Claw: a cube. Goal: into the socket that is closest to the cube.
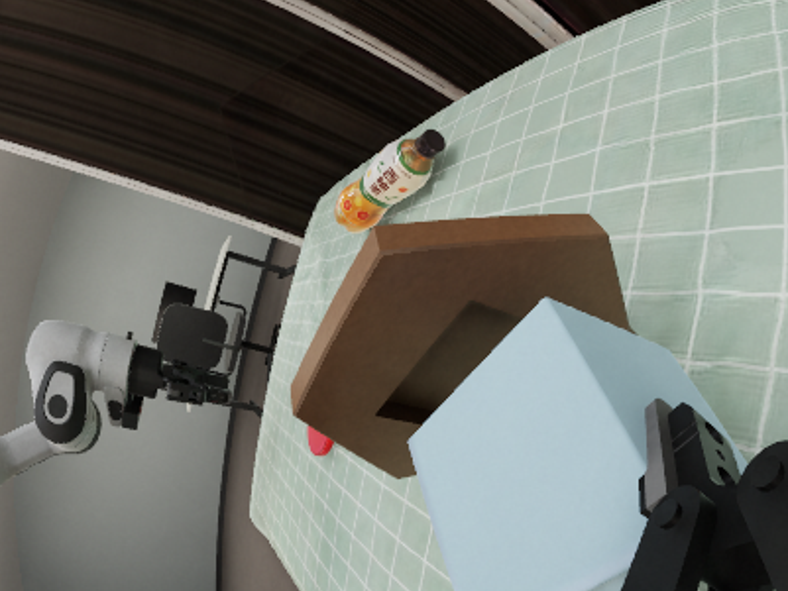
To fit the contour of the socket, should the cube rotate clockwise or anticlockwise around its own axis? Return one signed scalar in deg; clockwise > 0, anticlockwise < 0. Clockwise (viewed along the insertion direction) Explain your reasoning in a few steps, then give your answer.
Across its leading end, its midline runs from [484, 453] to [613, 324]
Matched to the socket, that would run from [483, 453] to [614, 324]
So it's rolled about 1° anticlockwise
Answer: 1
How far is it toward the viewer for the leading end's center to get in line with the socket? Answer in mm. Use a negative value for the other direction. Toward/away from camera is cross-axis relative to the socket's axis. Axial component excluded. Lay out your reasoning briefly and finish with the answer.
Leading end at [542, 395], socket at [482, 381]
Gap along the axis ≈ 36.2 mm
Pushed straight in, it lands at [505, 325]
Its miss has a component of 40.8 px toward the viewer
Scale that way ≈ 1.54 px/mm
Offset = 40.8 / 1.54 = 26.5 mm
Answer: -26.5
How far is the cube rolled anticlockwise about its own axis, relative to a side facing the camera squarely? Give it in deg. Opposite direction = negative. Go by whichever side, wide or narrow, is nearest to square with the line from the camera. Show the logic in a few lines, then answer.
Across its leading end, its midline runs from [484, 453] to [613, 324]
Square to the camera, that would run from [450, 440] to [634, 350]
So it's rolled about 34° anticlockwise
Answer: 34
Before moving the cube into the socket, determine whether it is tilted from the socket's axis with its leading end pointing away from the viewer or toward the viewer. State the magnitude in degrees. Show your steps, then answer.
If it were straight, the cube would be seen about 58° from end-on
It's seen about 60° from end-on
Its tail end leans 60 - 58 = 2° away from the viewer, so its leading end points toward the viewer
Answer: Toward, 2 degrees
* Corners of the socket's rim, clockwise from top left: [460, 295], [588, 343], [497, 437], [372, 421]
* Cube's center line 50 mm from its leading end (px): [607, 527]
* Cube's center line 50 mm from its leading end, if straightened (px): [610, 525]
